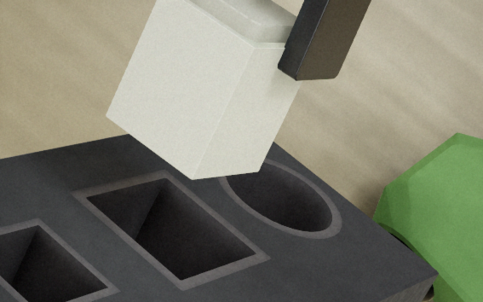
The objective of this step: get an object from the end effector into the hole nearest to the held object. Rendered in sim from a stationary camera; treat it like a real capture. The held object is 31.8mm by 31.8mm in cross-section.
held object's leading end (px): (182, 144)
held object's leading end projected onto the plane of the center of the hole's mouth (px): (146, 217)

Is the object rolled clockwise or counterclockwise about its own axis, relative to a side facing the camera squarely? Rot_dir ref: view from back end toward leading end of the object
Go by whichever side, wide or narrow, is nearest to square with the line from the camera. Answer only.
clockwise

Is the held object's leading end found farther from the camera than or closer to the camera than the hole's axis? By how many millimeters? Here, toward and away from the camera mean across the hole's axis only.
closer, 2.7 mm
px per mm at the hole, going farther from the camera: 1.7
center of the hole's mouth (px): (172, 226)
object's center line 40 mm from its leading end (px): (244, 12)

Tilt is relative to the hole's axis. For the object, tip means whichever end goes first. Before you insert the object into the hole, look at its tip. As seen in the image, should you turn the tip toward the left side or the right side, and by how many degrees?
The left side, 2 degrees

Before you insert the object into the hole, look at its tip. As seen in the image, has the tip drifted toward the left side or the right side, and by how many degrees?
The right side, 2 degrees

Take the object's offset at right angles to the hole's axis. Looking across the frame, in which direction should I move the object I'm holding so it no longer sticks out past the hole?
To the right.

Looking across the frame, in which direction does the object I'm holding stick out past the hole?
To the left.

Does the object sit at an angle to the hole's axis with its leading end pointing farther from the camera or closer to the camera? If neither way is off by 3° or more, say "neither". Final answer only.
closer
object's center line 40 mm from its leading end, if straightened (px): (246, 17)

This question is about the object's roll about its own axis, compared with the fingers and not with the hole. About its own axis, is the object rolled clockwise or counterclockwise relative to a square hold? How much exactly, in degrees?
0°
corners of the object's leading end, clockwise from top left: (104, 116), (175, 112), (258, 172), (191, 180)
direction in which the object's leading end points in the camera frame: [-0.42, 0.85, 0.33]
